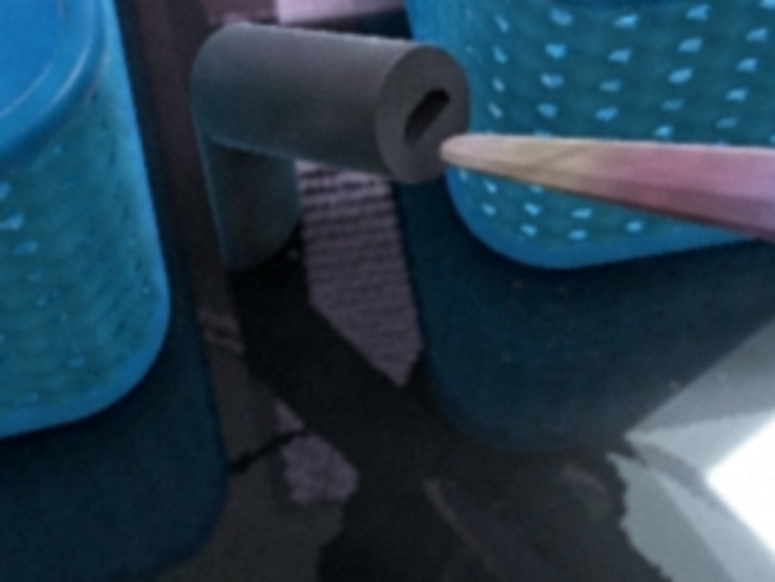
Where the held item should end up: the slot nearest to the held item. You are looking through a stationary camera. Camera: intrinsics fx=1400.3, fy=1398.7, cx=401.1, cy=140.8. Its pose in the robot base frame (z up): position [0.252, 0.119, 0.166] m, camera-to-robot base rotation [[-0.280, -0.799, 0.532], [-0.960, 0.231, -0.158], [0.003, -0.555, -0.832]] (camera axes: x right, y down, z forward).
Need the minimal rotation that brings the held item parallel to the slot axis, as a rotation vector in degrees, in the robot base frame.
[1, -2, 0]
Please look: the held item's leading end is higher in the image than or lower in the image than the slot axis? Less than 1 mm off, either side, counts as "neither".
lower
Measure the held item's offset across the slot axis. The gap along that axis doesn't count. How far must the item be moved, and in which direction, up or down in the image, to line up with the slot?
2.9 mm up
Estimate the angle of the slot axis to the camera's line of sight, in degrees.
47
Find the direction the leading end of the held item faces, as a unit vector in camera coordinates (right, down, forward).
[-0.70, -0.10, 0.71]
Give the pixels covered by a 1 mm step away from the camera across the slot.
6.7
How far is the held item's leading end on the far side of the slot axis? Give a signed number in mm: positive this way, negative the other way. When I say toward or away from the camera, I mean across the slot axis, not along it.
0.8
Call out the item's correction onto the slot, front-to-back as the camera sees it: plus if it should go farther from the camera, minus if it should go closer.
-0.8 mm
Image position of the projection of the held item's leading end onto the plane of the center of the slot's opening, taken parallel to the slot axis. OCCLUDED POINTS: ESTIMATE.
[424, 143]
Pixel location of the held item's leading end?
[443, 146]
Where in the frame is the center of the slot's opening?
[424, 114]
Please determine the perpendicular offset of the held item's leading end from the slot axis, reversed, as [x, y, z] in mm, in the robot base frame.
[2.0, -0.5, 2.1]
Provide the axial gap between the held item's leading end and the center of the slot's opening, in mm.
2.7
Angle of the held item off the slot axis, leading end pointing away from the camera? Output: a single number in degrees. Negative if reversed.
1
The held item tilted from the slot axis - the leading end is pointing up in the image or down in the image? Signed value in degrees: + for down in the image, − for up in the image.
1
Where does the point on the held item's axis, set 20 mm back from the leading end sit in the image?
[602, 169]
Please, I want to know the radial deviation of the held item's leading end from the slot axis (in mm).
3.0
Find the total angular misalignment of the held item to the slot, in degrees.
2
